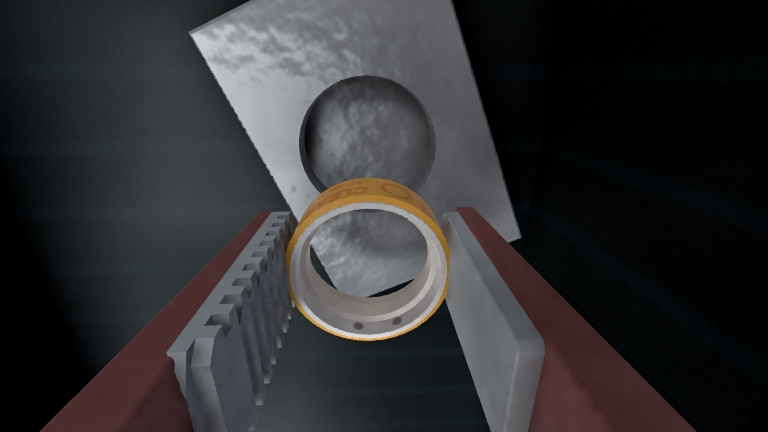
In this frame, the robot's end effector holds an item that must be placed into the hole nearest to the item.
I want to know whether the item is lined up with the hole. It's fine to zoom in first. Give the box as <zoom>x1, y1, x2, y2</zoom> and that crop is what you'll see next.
<zoom>130, 0, 560, 430</zoom>
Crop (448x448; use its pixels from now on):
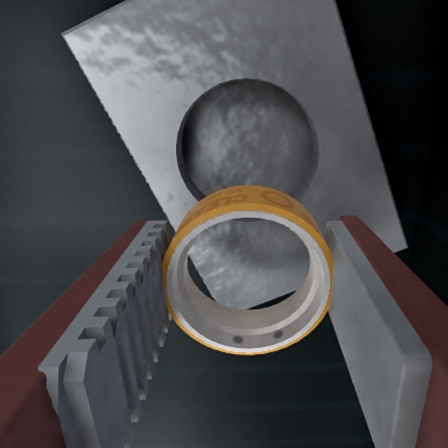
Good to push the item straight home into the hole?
No. Move the item 20.1 mm toward the viewer. Then push it straight in.
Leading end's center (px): (249, 256)
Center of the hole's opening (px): (248, 155)
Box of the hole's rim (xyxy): [176, 78, 318, 221]
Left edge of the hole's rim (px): (176, 155)
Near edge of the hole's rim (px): (247, 78)
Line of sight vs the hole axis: 11.2°
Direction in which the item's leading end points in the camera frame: [-0.04, -0.38, 0.93]
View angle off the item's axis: 27.1°
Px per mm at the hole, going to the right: 4.0
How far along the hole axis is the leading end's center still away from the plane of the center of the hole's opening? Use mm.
Hard to tell when looking along the axis: roughly 9 to 20 mm. A look from the side would settle it.
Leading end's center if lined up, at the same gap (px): (248, 170)
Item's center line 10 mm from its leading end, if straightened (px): (249, 278)
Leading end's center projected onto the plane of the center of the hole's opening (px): (248, 229)
